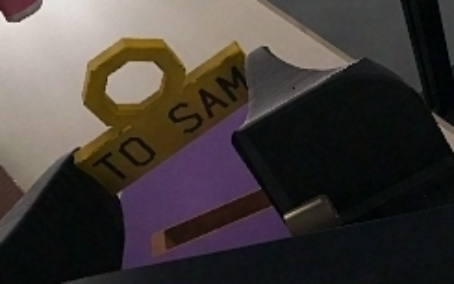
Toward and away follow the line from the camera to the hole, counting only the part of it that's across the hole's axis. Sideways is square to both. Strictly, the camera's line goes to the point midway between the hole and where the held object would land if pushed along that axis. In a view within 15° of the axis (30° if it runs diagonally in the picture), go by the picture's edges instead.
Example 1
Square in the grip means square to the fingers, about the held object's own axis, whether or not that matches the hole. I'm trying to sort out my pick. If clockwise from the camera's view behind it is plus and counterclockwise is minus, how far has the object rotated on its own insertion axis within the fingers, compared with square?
-8°

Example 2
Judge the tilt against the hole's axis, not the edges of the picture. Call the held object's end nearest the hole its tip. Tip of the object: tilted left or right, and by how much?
Right by 7°

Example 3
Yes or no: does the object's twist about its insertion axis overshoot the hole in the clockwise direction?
No

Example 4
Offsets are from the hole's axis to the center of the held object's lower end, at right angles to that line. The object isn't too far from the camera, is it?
Yes, it is.

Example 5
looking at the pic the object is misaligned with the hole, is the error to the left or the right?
to the left

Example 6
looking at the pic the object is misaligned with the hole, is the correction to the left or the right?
to the right
